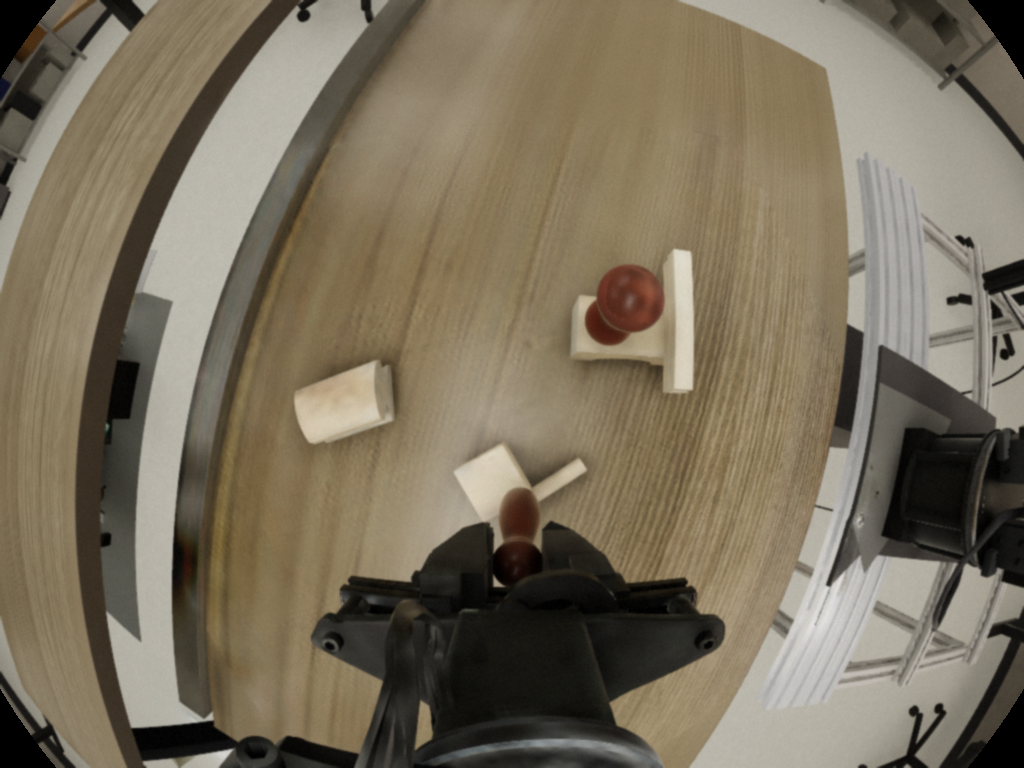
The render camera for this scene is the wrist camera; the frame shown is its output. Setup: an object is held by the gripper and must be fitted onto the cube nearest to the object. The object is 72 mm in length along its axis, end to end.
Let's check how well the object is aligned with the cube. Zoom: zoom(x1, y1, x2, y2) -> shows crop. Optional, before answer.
zoom(420, 390, 630, 600)
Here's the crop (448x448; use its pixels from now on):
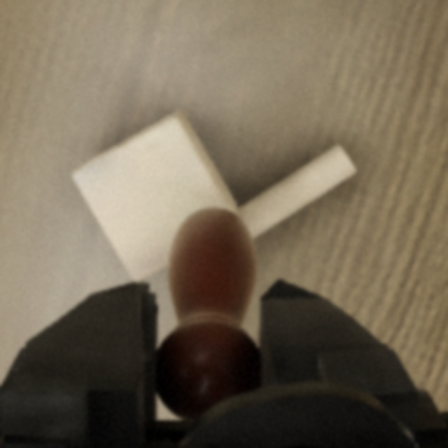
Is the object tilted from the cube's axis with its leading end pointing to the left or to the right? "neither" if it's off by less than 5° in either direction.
neither
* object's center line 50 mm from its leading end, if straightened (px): (212, 302)
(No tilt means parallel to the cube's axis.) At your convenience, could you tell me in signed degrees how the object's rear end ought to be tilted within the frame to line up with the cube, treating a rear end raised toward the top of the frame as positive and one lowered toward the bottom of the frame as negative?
+8°
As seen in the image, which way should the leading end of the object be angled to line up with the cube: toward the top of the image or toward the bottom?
bottom
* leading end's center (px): (213, 241)
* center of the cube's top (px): (155, 202)
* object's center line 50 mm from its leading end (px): (209, 337)
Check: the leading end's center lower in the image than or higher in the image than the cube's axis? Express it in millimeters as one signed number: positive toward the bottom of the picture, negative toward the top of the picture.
9
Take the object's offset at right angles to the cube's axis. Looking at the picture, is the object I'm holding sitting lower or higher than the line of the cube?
lower
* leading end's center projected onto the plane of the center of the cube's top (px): (213, 238)
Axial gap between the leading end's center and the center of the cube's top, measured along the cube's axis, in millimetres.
Can't tell exactly from nearly end-on: roughly 0 to 18 mm. A look from the side would help.
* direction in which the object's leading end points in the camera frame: [0.03, -0.06, 1.00]
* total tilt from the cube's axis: 8°
